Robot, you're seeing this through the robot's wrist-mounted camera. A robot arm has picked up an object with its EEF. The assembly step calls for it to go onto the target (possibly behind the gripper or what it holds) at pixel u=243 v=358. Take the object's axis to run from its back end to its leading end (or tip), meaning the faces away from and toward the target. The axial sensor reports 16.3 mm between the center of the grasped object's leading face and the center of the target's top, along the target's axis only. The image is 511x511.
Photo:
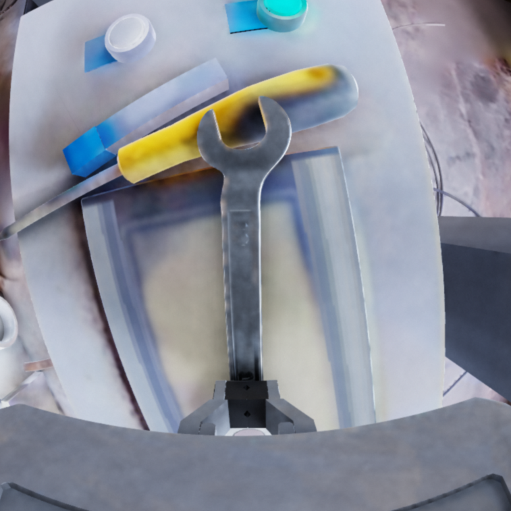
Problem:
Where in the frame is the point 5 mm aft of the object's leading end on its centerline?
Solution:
[245, 308]

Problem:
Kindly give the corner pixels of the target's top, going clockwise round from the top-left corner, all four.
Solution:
[78, 198], [340, 144], [378, 451], [179, 488]

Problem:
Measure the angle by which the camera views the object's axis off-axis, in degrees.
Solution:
21

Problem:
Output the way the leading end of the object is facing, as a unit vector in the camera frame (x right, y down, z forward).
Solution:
[-0.08, -0.13, 0.99]

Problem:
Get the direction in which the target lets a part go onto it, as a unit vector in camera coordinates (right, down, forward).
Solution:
[-0.10, -0.06, 0.99]

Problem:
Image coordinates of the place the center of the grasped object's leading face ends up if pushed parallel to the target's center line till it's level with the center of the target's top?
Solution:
[245, 295]

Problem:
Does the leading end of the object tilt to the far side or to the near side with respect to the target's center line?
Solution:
Near side

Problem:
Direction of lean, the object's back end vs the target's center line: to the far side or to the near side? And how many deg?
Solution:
4° to the far side

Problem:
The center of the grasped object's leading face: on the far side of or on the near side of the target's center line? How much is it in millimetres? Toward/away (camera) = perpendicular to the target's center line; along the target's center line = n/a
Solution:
35.0 mm to the near side

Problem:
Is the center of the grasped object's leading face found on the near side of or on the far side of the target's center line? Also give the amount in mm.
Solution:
35.0 mm to the near side

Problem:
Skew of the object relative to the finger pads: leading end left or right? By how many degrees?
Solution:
0°

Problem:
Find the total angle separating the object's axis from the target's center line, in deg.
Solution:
4
